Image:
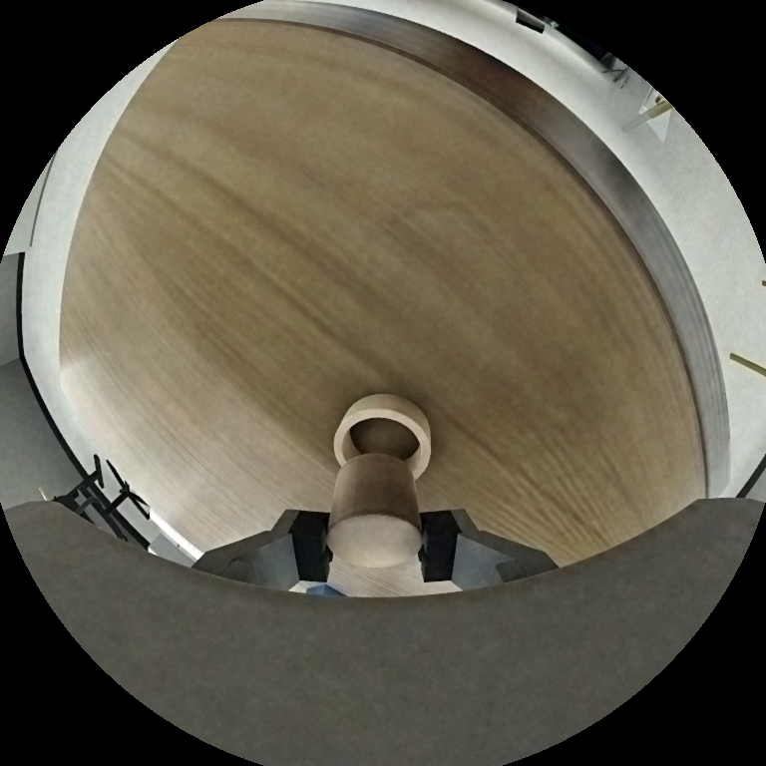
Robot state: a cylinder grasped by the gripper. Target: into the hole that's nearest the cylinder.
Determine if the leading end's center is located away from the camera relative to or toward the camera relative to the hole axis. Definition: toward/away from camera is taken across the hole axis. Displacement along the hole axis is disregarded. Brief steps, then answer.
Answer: Leading end at [375, 482], hole at [381, 452]
Gap along the axis ≈ 13.8 mm
Pushed straight in, it lands at [380, 460]
Its miss has a component of 8.0 px away from the camera
Scale that way ≈ 1.91 px/mm
Offset = 8.0 / 1.91 = 4.2 mm
Answer: Away

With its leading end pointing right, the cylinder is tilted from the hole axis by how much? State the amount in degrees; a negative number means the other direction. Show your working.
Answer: Leading end at [375, 482]
20 mm back along its center line: [374, 523]
If it were straight, that would be at [366, 522]
The difference has a component of 8.8 px right
At about 3.13 px/mm, that's 8.8 / 3.13 = 2.8 mm
Its back end leans asin(2.8 / 20) = 8° that way, so its leading end points left
Answer: -8

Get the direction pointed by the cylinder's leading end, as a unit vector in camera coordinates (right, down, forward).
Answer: [-0.01, -0.37, 0.93]

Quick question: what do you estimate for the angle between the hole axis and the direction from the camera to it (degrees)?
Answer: 36
